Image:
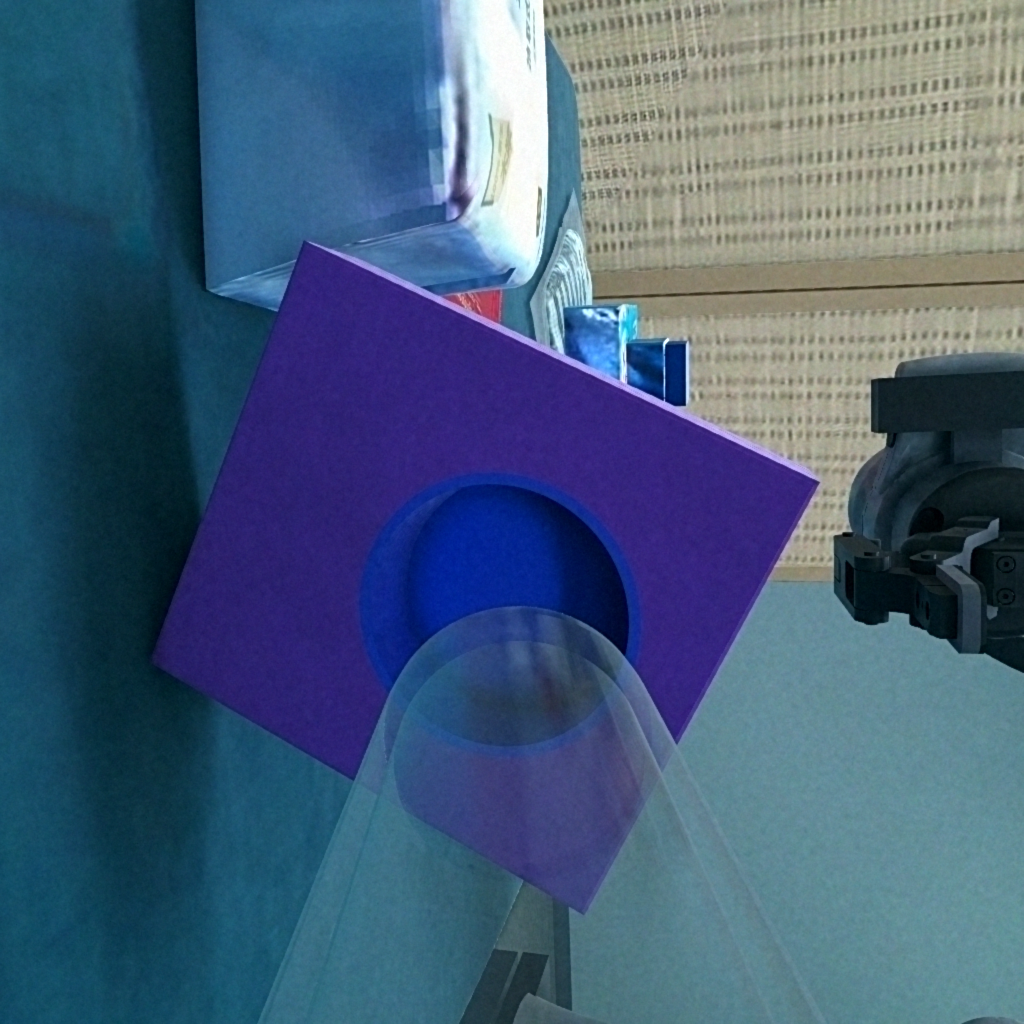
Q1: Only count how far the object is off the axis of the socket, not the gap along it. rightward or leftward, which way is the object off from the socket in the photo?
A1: rightward
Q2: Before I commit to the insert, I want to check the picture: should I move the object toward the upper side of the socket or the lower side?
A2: Move it toward the upper side in the picture.
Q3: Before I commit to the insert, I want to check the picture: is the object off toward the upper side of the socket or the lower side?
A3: It's off toward the lower side in the picture.
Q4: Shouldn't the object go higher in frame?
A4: Yes
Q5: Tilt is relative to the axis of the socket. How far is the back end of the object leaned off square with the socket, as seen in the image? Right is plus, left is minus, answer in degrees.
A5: 15°
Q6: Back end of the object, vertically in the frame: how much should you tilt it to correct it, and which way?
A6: 2°, down
